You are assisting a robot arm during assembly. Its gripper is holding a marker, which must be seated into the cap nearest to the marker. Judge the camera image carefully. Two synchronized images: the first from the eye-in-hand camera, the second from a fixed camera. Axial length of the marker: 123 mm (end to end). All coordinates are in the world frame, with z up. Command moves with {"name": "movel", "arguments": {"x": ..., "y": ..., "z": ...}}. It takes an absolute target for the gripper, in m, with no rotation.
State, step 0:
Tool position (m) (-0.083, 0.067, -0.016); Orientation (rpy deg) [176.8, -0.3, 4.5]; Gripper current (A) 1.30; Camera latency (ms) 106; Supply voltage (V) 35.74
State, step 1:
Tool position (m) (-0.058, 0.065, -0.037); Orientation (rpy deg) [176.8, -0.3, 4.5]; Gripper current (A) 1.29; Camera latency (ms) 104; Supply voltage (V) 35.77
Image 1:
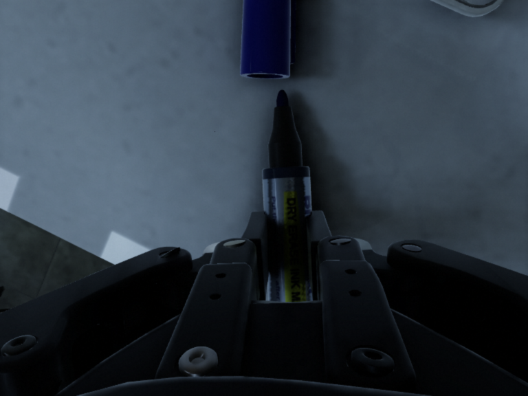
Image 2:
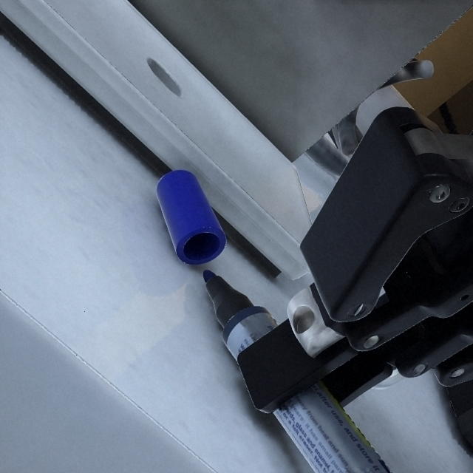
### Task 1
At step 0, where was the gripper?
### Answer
(-0.083, 0.067, -0.016)
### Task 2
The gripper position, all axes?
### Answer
(-0.058, 0.065, -0.037)
